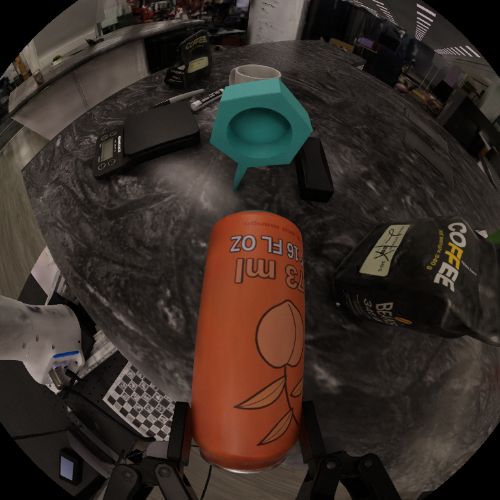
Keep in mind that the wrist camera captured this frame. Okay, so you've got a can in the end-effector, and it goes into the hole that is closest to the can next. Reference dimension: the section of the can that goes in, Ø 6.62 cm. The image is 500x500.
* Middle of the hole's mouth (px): [259, 135]
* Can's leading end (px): [256, 229]
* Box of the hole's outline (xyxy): [226, 107, 292, 158]
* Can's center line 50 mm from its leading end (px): [253, 295]
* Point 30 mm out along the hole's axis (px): [258, 154]
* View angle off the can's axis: 59°
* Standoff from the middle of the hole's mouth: 105.3 mm
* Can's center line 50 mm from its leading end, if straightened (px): [253, 296]
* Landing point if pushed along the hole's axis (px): [260, 139]
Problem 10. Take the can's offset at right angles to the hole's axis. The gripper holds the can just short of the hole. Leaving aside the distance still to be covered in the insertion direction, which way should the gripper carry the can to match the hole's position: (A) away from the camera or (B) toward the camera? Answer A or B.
B
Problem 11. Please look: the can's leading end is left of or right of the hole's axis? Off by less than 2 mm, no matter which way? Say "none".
none
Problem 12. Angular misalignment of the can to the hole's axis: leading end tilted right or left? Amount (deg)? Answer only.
0°
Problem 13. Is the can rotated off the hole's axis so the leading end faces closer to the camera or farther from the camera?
Farther
